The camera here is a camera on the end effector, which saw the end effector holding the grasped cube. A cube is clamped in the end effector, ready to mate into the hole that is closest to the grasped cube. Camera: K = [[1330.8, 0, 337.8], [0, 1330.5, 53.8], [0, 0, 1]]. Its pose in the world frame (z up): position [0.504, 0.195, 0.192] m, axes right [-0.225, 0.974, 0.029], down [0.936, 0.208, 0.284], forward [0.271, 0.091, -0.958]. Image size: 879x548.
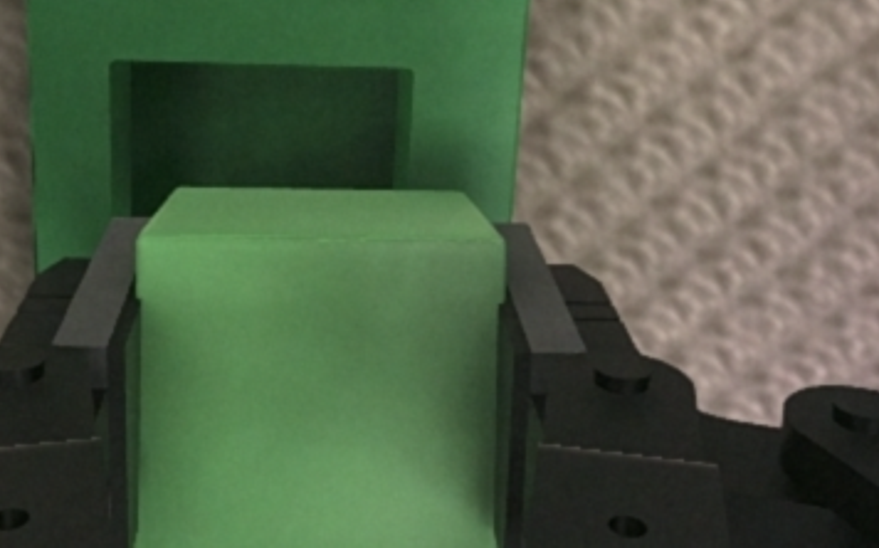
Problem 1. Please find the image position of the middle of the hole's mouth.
[259, 205]
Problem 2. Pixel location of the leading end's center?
[317, 332]
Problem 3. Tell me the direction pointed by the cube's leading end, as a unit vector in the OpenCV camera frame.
[-0.02, -0.03, 1.00]
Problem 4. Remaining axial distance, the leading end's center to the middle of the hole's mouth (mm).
9 mm
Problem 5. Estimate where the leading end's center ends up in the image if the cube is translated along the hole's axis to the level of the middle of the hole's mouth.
[316, 299]
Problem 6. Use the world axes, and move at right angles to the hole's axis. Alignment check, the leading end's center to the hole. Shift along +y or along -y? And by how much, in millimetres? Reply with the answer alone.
10 mm -y
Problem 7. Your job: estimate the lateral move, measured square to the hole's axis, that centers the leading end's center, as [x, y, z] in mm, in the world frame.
[-11.3, -10.1, 0.0]
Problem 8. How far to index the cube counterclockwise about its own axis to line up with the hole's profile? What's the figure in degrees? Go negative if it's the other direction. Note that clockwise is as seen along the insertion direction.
-1
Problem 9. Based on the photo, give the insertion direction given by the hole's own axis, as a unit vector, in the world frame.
[0.00, 0.00, -1.00]
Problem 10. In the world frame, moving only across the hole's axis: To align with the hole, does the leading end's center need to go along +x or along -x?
-x
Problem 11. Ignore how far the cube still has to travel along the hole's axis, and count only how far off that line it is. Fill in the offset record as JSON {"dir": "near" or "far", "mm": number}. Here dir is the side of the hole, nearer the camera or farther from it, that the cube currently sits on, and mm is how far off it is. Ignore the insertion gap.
{"dir": "far", "mm": 13}
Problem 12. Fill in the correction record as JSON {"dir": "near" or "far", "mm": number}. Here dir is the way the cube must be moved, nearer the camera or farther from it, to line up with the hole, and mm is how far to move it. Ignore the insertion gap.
{"dir": "near", "mm": 13}
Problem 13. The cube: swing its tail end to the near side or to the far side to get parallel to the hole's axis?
far side
